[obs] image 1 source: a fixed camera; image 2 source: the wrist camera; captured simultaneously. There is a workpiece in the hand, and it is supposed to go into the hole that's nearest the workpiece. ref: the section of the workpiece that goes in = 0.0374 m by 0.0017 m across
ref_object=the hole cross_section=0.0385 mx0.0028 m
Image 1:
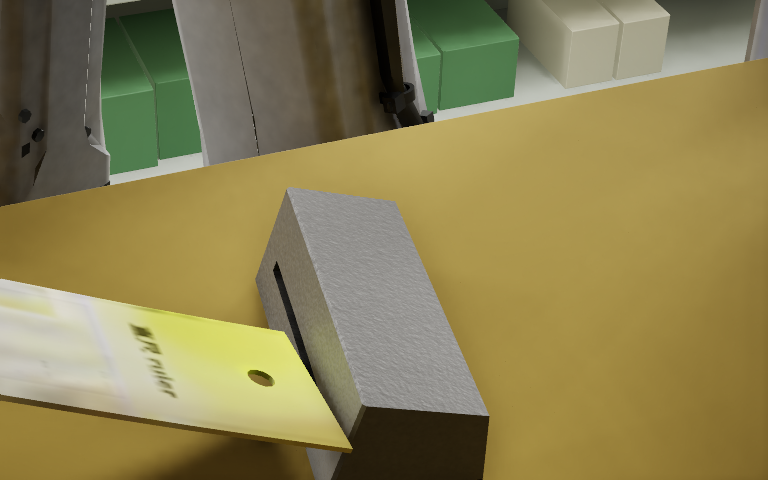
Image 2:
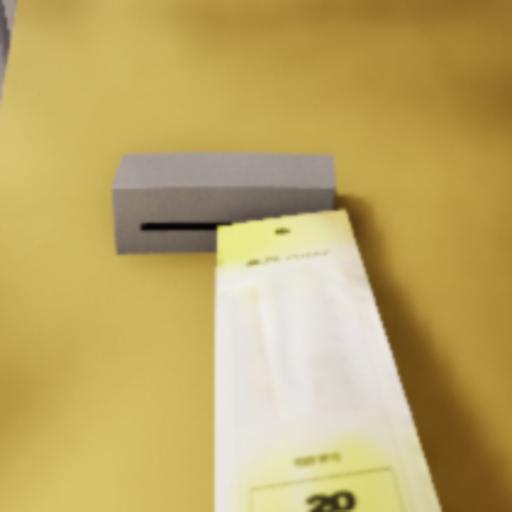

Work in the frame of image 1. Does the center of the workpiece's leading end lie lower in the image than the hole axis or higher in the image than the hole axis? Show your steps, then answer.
Leading end at (315, 389), hole at (294, 326)
Gap along the axis ≈ 2.0 mm
Pushed straight in, it lands at (326, 390)
Its miss has a component of 60.4 px toward the bottom of the picture
Scale that way ≈ 5.45 px/mm
Offset = 60.4 / 5.45 = 11.1 mm
Final answer: lower
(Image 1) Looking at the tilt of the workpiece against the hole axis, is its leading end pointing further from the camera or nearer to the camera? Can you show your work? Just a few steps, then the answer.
If it were straight, the workpiece would be seen about 69° from end-on
It's seen about 61° from end-on
Its back end leans 69 - 61 = 8° nearer to the camera, so its leading end points further from the camera
Final answer: further
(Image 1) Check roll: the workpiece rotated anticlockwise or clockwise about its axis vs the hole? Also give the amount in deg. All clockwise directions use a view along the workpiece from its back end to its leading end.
anticlockwise, 9°
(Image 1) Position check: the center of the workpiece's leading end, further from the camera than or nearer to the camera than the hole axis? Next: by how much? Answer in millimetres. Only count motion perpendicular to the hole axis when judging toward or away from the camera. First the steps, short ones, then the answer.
Image 1: leading end at (315, 389), hole at (294, 326)
Image 2: leading end at (281, 219), hole at (205, 226)
Let g be the gap along the axis, d the offset away from image 1's camera, and s the offset downward in image 1
s ≈ 11.1 mm
In image 1 it looks -4.9 mm out along the axis: 0.94 g + 0.34 d - 0.01 s = -4.9
In image 2 it looks 21.6 mm across the axis (right is positive): -0.69 d + 0.73 s = 21.6
Solving: g = 2.0 mm, d = -19.6 mm
Final answer: nearer, 19.6 mm
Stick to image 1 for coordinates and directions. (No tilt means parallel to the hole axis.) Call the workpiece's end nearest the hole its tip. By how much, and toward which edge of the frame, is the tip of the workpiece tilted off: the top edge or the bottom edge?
5° toward the bottom edge
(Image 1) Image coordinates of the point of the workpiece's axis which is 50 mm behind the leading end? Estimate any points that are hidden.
(49, 338)
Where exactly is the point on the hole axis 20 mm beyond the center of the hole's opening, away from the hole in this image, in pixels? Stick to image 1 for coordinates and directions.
(193, 316)
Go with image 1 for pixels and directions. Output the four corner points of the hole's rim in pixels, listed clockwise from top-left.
(276, 259), (318, 388), (313, 400), (272, 270)
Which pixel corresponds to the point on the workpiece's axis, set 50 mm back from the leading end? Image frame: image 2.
(291, 284)
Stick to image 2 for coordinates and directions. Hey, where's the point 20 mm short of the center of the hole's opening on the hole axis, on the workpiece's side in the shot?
(199, 260)
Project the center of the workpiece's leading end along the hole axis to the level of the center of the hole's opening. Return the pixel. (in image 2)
(281, 215)
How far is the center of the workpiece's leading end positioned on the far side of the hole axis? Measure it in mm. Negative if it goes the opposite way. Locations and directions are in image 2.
-5.1
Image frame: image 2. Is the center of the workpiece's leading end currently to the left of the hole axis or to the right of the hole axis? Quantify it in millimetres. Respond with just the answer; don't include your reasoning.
right, 22.1 mm
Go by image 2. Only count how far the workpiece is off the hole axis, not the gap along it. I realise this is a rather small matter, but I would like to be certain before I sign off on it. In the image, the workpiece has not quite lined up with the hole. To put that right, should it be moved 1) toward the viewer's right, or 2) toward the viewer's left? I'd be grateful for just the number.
2
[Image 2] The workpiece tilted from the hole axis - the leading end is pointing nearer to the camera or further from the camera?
further
